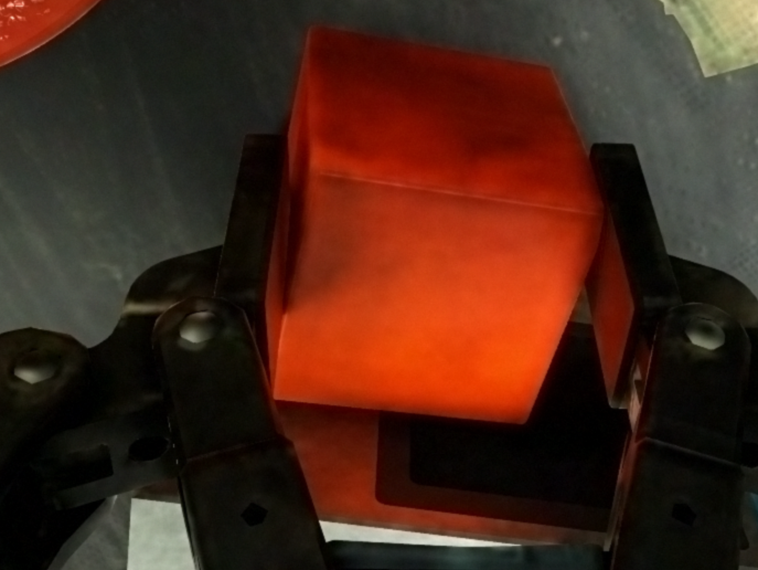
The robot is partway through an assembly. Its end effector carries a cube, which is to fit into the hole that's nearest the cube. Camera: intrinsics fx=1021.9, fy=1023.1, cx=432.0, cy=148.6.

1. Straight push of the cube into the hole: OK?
No. Swing the cube's rear end 6° left and 7° away from the camera, pivoting on its leading end. Roll it 7° clockwise, as seen from its rear end. Move the cube 32.0 mm right and 2.3 mm toward the camera. Then push it straight in.

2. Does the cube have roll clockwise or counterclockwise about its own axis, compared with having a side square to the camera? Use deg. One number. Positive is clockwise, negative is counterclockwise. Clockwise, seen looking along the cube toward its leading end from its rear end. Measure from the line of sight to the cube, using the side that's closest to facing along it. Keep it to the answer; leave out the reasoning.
-15

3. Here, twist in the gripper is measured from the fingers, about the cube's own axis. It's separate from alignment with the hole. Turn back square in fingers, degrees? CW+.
+4°

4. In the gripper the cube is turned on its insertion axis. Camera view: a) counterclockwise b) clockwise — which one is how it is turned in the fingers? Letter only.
a

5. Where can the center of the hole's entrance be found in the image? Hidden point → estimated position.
(543, 406)

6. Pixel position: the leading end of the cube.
(388, 321)

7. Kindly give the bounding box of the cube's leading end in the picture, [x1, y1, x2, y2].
[260, 230, 526, 428]

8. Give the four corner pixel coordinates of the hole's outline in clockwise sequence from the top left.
(411, 313), (648, 346), (709, 521), (407, 484)

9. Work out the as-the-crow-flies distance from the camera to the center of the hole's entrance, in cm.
20.0 cm

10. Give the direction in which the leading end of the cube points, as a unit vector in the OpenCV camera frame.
[-0.25, 0.83, 0.51]

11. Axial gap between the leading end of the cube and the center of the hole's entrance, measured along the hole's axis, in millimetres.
9.0 mm

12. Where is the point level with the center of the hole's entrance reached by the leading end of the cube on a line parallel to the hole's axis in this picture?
(381, 361)

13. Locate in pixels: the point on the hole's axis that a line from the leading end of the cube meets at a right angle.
(553, 366)
